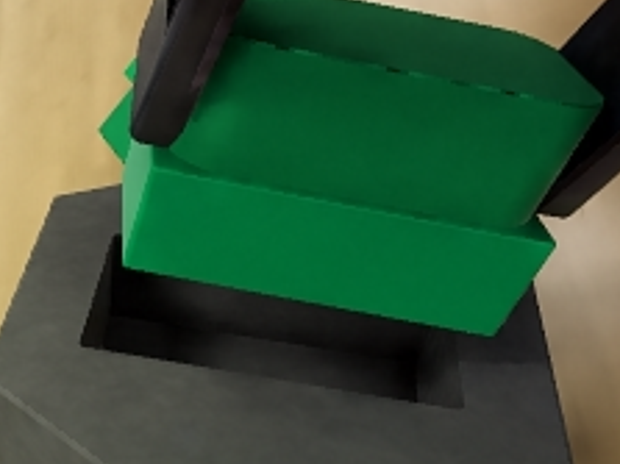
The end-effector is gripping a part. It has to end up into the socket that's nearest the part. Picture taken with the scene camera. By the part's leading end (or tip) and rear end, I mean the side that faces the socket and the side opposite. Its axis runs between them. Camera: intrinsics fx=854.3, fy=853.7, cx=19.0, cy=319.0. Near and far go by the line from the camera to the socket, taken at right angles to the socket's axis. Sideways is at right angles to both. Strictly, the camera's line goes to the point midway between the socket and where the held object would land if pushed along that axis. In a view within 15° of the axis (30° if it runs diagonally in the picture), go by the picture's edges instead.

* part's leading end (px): (295, 248)
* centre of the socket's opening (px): (268, 311)
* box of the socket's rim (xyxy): [78, 233, 465, 410]
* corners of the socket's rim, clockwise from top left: (113, 233), (449, 279), (465, 410), (78, 346)
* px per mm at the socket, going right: 5.5
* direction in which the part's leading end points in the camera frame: [-0.16, 0.75, 0.64]
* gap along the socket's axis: 13 mm
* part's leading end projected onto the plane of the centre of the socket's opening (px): (282, 303)
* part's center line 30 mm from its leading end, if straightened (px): (331, 97)
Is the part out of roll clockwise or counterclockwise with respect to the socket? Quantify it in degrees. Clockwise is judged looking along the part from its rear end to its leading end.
counterclockwise, 10°
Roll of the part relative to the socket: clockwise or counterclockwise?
counterclockwise
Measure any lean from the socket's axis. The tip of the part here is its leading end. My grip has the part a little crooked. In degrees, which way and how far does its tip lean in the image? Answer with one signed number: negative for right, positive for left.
10°
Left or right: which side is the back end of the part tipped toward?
Right
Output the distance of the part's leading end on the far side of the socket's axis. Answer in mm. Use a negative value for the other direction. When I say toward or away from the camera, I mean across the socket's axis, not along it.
+3
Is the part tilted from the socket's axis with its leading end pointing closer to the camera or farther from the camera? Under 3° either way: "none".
closer
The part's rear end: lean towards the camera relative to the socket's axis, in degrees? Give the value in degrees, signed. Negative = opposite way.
-7
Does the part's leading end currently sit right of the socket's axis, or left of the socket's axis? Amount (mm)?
right, 2 mm
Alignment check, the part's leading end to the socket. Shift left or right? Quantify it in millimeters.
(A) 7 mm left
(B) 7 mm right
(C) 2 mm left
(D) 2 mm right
C
